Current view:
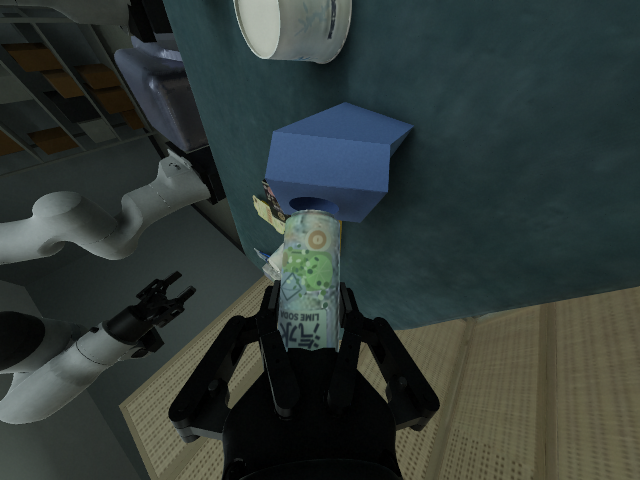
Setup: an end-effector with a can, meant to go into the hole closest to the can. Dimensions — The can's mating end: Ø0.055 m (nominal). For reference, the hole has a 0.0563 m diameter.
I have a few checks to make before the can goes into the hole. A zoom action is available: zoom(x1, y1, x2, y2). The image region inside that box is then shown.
zoom(200, 100, 460, 360)
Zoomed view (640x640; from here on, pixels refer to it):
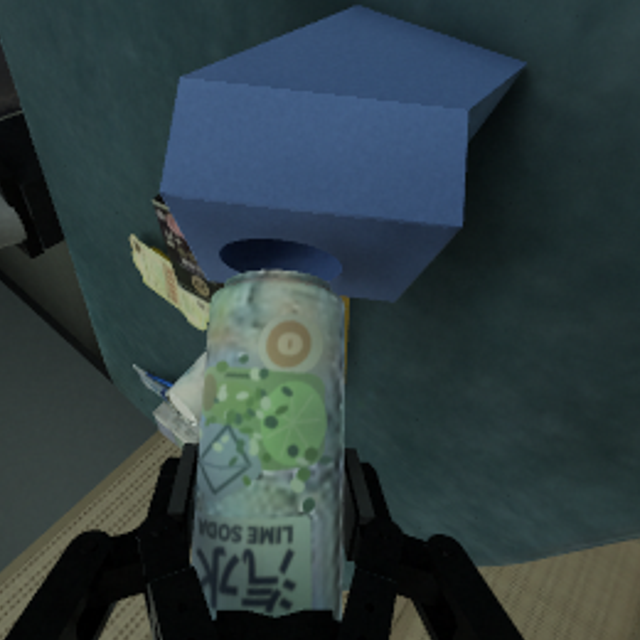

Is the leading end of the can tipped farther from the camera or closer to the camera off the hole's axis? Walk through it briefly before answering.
If it were straight, the can would be seen about 73° from end-on
It's seen about 71° from end-on
Its rear end leans 73 - 71 = 2° closer to the camera, so its leading end points farther from the camera
Answer: Farther

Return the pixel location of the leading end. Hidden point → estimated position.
(278,287)

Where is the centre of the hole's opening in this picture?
(280,264)

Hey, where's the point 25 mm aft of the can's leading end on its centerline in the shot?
(276,346)

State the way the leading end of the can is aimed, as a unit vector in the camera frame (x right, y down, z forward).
[0.03, -0.98, 0.21]

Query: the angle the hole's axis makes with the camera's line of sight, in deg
70

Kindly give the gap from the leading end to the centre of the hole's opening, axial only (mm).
16.5

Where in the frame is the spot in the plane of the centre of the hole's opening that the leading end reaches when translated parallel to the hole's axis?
(283,250)
